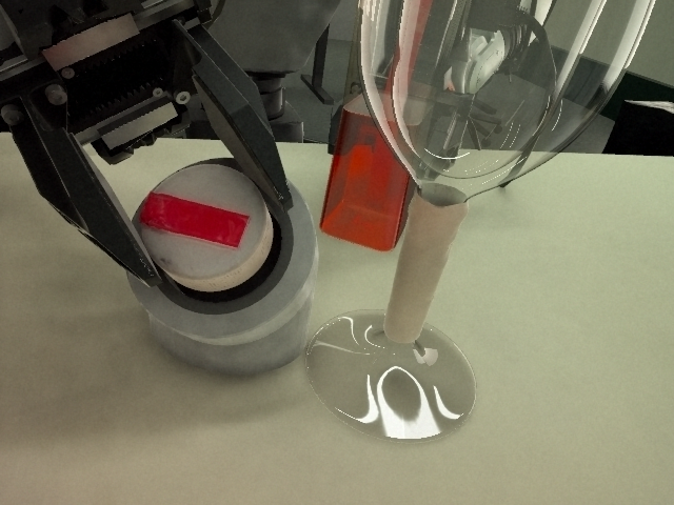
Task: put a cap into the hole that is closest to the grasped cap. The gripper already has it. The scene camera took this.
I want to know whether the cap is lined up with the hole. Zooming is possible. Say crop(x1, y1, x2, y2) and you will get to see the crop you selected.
crop(120, 140, 330, 350)
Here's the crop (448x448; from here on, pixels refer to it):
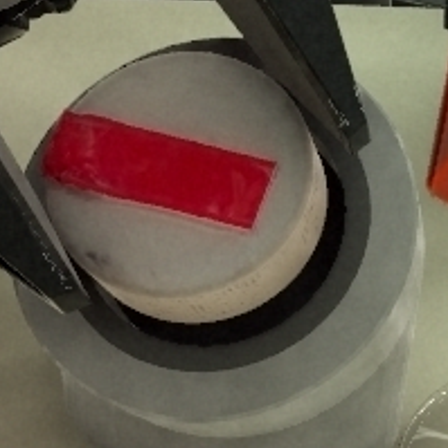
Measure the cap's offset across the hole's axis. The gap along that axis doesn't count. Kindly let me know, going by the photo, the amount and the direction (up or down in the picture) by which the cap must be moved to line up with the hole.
Down, 1.5 mm
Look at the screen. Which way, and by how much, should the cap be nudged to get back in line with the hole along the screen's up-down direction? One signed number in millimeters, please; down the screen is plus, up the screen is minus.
+1.5 mm
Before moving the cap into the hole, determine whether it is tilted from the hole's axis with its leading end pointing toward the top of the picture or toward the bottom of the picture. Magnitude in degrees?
0°
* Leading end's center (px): [202, 202]
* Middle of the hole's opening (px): [213, 216]
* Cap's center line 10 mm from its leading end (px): [186, 178]
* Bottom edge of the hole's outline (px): [202, 346]
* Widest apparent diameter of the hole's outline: 269 px
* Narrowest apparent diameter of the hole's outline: 241 px
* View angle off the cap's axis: 24°
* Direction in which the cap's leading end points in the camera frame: [-0.01, 0.31, 0.95]
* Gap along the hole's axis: 2.7 mm
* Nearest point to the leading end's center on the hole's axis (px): [208, 211]
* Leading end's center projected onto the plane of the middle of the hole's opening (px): [206, 208]
